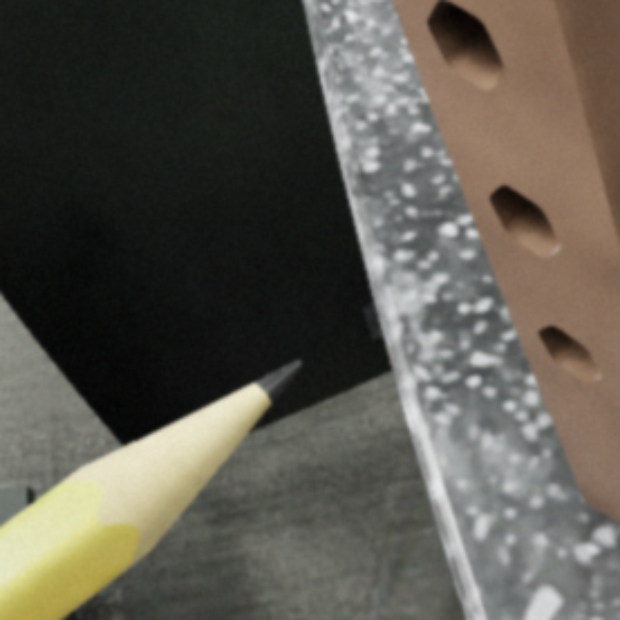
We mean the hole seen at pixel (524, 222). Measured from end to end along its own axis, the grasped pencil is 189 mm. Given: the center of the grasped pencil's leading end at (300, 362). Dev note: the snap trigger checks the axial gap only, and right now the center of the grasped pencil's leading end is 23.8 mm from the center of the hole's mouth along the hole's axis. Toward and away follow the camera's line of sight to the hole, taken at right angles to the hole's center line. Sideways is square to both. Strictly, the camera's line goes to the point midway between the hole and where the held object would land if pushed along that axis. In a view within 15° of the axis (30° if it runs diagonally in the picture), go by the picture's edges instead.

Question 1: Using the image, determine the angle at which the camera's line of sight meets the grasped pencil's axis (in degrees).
75°
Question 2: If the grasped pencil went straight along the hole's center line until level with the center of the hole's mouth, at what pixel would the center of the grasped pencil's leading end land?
(531, 163)
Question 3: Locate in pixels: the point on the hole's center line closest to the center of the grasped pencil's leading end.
(315, 407)
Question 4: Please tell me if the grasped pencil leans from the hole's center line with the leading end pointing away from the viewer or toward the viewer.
away
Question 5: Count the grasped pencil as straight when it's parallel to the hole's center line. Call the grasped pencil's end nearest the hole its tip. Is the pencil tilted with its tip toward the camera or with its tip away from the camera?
It's tilted 5° with its tip away from the camera.
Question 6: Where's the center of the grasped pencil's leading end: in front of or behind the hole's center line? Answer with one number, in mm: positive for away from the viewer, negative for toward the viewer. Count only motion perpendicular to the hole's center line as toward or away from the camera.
-8.0
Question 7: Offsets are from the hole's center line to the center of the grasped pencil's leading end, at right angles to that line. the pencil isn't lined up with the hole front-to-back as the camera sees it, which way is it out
forward, toward the camera
